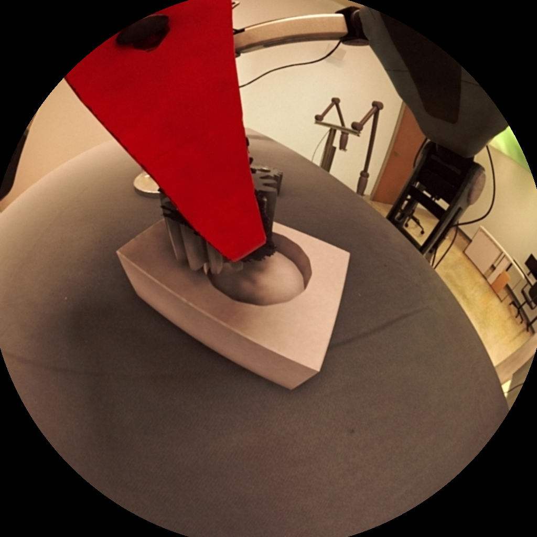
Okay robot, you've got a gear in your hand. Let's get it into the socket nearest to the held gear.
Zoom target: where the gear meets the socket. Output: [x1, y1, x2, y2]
[80, 160, 360, 440]
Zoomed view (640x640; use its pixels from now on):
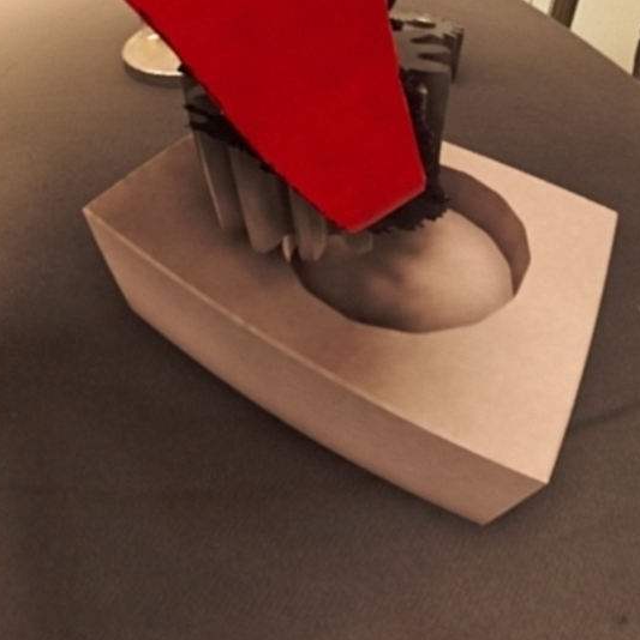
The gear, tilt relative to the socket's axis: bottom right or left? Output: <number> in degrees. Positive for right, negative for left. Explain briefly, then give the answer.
Bottom at [323, 177]
10 mm back along its center line: [319, 131]
If it were straight, that would be at [323, 131]
The difference has a component of 3.0 px left
At about 5.7 px/mm, that's 3.0 / 5.7 = 0.5 mm
Its upper end leans asin(0.5 / 10) = 3° that way, so its bottom points right
=> 3
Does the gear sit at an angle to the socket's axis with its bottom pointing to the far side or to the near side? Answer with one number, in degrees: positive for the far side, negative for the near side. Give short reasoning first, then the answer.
If it were straight, the gear would be seen about 54° from end-on
It's seen about 53° from end-on
Its upper end leans 54 - 53 = 1° to the near side, so its bottom points to the far side
=> 1
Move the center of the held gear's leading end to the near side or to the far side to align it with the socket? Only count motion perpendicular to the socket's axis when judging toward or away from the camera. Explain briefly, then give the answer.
Bottom at [323, 177], socket at [409, 227]
Gap along the axis ≈ 2.5 mm
Pushed straight in, it lands at [323, 187]
Its miss has a component of 35.0 px to the far side
Scale that way ≈ 3.54 px/mm
Offset = 35.0 / 3.54 = 9.9 mm
=> Near side
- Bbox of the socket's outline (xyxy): [283, 157, 529, 332]
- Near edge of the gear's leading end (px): [308, 262]
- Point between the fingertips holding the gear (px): [351, 119]
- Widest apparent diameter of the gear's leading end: 225 px
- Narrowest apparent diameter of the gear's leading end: 139 px
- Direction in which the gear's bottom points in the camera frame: [-0.10, 0.69, 0.72]
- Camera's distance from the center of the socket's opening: 7.7 cm
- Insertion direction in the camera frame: [-0.15, 0.70, 0.70]
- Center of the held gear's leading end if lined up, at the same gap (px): [410, 216]
